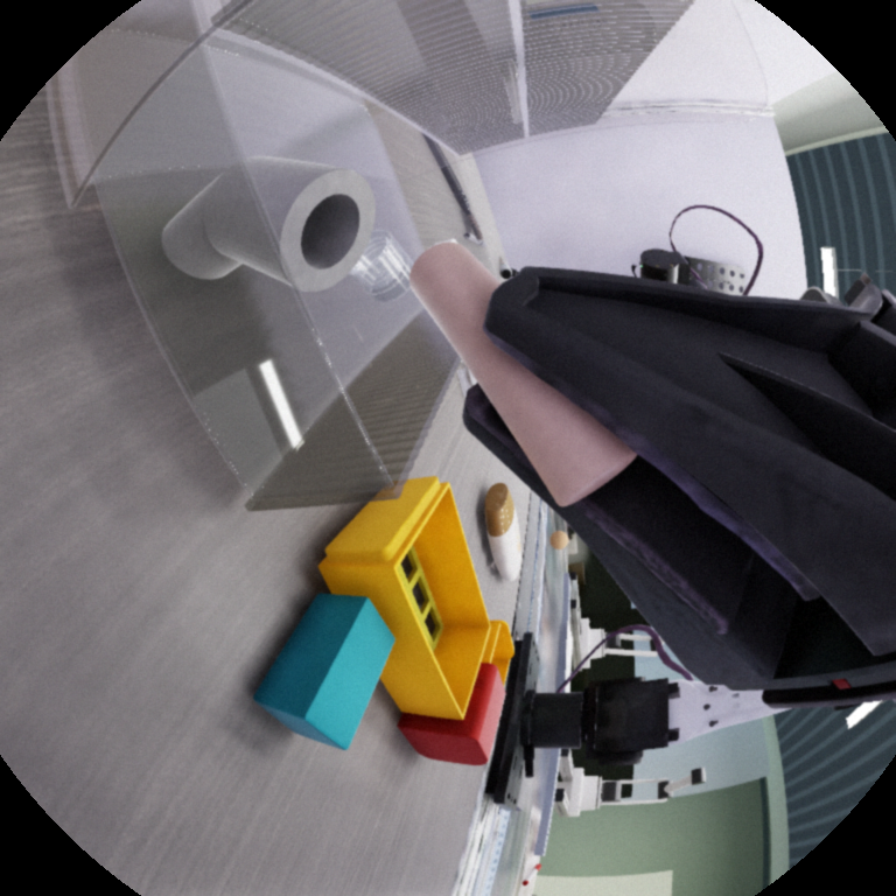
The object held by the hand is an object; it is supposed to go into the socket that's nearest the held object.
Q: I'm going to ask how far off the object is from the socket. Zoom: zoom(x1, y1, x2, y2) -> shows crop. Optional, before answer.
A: zoom(210, 90, 740, 620)
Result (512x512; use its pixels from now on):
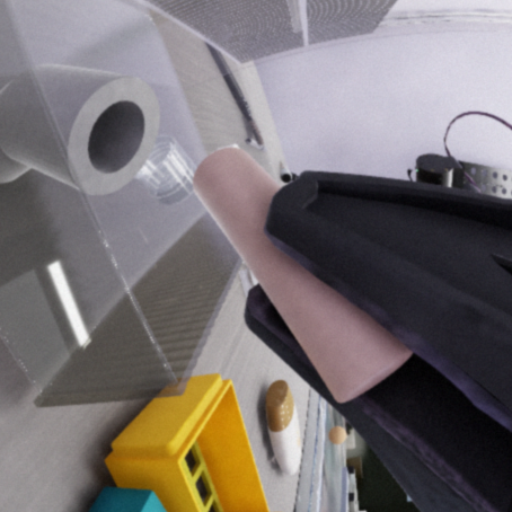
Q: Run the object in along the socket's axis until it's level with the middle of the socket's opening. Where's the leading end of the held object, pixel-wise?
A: (118, 135)
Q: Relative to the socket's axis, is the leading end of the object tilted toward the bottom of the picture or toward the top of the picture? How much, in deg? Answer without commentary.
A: 17.4° up
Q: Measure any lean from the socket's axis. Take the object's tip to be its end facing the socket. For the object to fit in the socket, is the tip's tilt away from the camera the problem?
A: Yes
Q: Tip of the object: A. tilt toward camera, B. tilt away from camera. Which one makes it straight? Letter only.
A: A
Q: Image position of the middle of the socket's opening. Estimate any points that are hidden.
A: (118, 137)
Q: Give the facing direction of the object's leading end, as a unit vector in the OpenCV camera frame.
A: [-0.46, -0.80, 0.39]
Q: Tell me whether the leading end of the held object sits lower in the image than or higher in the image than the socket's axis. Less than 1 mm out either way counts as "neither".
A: neither
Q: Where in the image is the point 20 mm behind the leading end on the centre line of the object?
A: (282, 246)
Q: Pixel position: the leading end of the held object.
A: (223, 175)
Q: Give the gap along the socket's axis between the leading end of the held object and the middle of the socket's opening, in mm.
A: 27
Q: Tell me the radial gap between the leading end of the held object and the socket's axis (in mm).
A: 1
